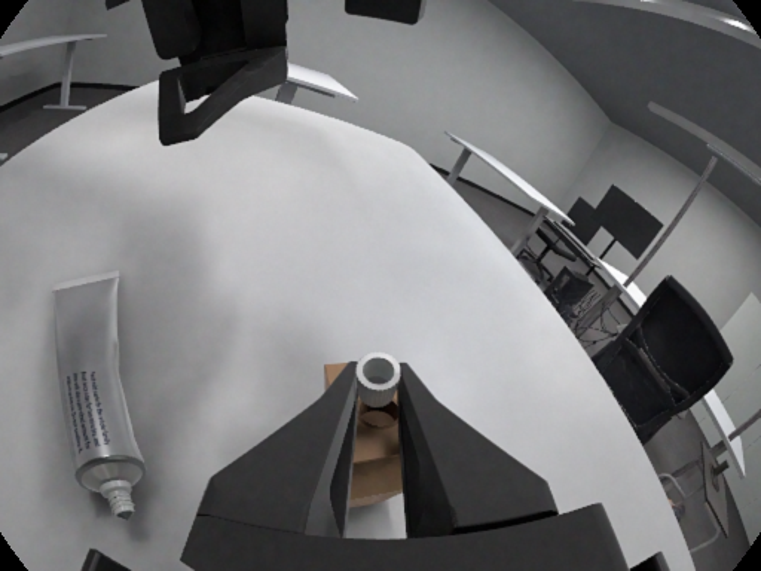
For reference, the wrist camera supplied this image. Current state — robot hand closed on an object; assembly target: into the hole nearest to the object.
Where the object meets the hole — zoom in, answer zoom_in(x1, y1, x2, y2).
zoom_in(290, 280, 440, 430)
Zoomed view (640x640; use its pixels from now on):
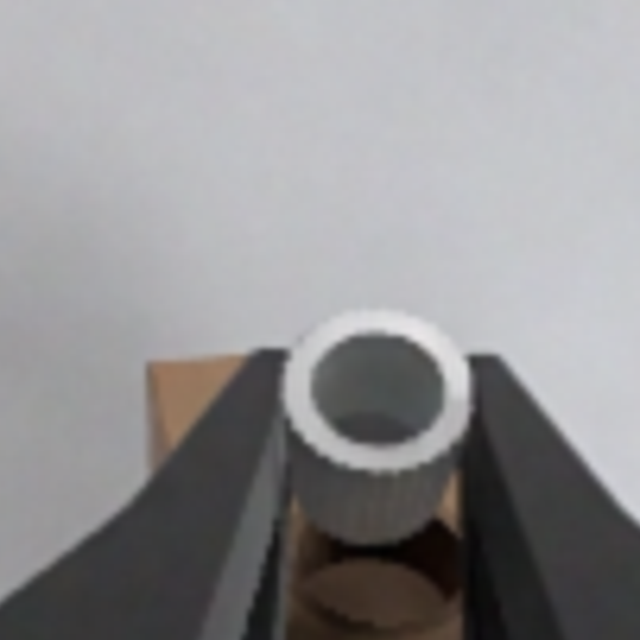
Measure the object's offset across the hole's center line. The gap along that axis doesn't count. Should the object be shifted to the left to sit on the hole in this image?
No
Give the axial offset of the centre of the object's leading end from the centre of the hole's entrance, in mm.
10.4 mm
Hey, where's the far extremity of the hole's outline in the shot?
(387, 498)
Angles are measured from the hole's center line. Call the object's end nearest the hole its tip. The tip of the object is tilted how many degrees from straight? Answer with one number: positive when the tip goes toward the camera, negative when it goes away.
-17°
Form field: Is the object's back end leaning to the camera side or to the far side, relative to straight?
The back end leans 17° to the camera side.
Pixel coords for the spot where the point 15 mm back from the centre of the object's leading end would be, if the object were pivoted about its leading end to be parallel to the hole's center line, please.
(383, 354)
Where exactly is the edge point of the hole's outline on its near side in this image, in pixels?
(372, 624)
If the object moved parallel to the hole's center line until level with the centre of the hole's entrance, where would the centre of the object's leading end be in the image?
(358, 553)
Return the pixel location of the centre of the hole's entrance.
(380, 558)
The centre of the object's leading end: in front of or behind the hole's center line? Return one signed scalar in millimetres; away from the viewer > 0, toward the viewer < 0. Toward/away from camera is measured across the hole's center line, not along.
0.3
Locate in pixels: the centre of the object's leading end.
(367, 478)
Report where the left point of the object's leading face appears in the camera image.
(288, 467)
